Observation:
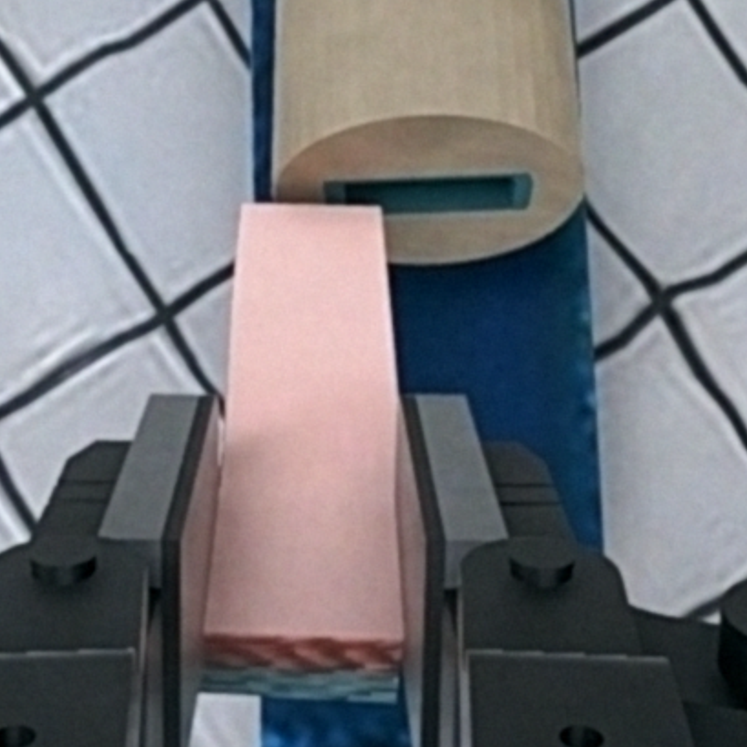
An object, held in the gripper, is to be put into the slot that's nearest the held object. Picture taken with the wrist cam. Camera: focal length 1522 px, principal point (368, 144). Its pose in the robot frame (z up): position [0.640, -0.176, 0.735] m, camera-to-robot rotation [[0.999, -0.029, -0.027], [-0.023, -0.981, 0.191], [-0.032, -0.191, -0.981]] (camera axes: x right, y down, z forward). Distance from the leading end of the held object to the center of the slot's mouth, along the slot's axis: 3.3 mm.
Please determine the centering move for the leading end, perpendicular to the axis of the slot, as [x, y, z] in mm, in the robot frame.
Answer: [16.0, -0.5, -1.3]
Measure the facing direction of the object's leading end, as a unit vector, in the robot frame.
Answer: [-0.03, 0.69, -0.73]
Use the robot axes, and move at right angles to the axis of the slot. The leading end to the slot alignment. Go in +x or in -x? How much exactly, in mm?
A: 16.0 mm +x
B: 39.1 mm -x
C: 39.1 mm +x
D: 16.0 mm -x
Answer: A
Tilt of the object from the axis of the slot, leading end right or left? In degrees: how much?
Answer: Left, 1 degree
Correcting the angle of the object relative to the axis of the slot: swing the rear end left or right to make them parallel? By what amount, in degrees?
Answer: Left, 1 degree
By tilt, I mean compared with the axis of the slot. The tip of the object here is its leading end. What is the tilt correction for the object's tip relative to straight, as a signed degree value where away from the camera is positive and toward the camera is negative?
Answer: -27°
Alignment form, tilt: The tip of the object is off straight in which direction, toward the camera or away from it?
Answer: The tip is off straight by 27° away from the camera.
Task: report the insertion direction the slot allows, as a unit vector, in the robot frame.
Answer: [0.00, 0.94, -0.34]
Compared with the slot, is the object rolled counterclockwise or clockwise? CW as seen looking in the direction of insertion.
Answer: Clockwise
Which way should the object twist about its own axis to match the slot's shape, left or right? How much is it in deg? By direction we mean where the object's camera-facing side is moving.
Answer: Left, 6 degrees
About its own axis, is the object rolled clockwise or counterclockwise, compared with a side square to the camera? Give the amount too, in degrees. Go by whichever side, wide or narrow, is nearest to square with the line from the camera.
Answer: 0 degrees
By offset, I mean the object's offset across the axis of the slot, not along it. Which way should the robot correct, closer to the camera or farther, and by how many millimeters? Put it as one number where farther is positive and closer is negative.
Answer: +0.9 mm
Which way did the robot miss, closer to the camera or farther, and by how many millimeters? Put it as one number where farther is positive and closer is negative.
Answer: -0.9 mm
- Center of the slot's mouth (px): (428, 195)
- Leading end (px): (311, 215)
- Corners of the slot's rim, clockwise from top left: (339, 183), (516, 176), (514, 207), (344, 213)
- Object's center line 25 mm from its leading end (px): (309, 332)
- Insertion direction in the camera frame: [-0.01, -0.86, 0.51]
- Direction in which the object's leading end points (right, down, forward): [-0.02, -0.53, 0.85]
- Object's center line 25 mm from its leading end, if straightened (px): (310, 388)
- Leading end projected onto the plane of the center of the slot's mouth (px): (312, 193)
